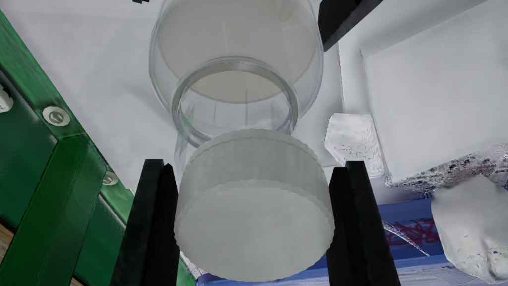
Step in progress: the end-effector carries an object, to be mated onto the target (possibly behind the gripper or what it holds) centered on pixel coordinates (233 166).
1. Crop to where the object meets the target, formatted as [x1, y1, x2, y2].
[130, 26, 390, 286]
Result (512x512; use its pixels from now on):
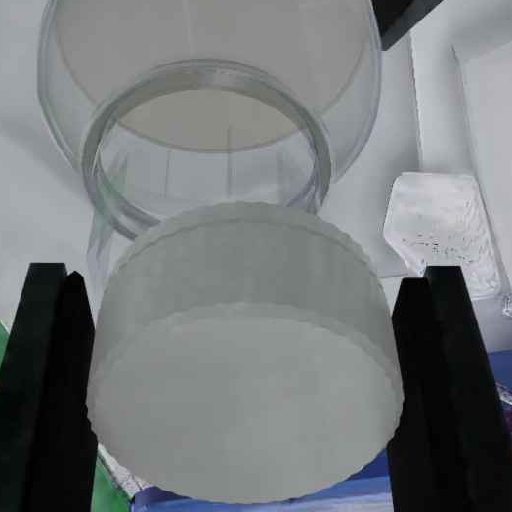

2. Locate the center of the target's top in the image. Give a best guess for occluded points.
(203, 276)

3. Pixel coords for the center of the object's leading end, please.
(243, 310)

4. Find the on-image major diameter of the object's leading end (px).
280

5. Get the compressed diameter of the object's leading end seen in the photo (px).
199

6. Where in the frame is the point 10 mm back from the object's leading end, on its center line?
(244, 366)

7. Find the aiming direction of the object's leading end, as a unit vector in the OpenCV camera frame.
[-0.01, -0.64, 0.77]

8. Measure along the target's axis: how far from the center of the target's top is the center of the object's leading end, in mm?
6.0 mm

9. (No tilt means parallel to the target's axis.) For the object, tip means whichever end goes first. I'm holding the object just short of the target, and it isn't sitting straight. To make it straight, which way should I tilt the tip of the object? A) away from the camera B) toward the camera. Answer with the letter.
B

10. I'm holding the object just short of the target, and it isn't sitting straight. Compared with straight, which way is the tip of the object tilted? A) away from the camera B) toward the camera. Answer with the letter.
A

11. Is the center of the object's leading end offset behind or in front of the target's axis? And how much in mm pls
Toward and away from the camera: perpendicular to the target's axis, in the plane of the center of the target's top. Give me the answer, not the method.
0.1 mm behind

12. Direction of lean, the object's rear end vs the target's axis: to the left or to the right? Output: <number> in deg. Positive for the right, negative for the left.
0

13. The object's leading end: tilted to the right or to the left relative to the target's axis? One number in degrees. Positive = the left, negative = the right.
0
